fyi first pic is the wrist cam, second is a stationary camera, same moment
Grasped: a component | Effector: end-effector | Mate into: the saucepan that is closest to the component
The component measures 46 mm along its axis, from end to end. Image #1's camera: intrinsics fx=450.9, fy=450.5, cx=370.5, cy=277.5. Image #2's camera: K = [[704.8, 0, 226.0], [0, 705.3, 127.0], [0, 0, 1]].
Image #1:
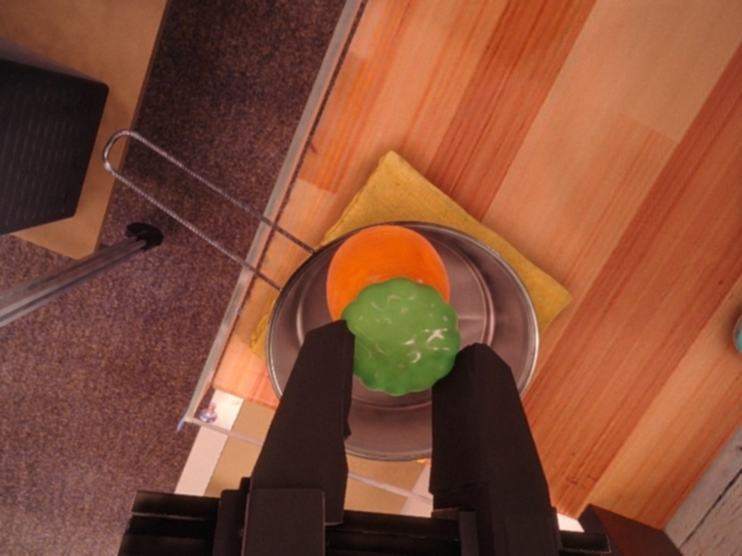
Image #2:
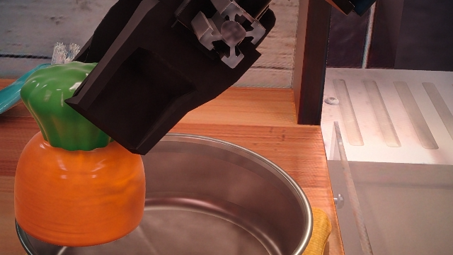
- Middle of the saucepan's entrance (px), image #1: (403, 353)
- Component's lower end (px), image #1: (385, 281)
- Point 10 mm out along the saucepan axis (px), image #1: (406, 366)
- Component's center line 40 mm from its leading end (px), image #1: (399, 344)
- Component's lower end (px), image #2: (80, 212)
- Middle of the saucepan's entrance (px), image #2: (167, 203)
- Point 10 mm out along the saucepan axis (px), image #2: (167, 177)
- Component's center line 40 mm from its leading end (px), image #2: (83, 88)
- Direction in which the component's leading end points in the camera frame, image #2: [-0.11, 0.90, 0.41]
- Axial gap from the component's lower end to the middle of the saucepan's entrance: 7.9 mm
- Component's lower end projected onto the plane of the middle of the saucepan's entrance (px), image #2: (82, 234)
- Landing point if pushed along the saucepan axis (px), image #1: (384, 274)

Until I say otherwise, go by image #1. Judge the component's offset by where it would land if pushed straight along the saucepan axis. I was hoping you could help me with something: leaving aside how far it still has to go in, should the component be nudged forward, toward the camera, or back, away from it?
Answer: back

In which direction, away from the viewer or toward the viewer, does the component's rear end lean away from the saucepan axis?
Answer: Away

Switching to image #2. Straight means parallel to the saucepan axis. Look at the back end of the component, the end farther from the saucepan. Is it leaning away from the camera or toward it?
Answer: Away

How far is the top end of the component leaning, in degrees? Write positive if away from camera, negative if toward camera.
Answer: +2°
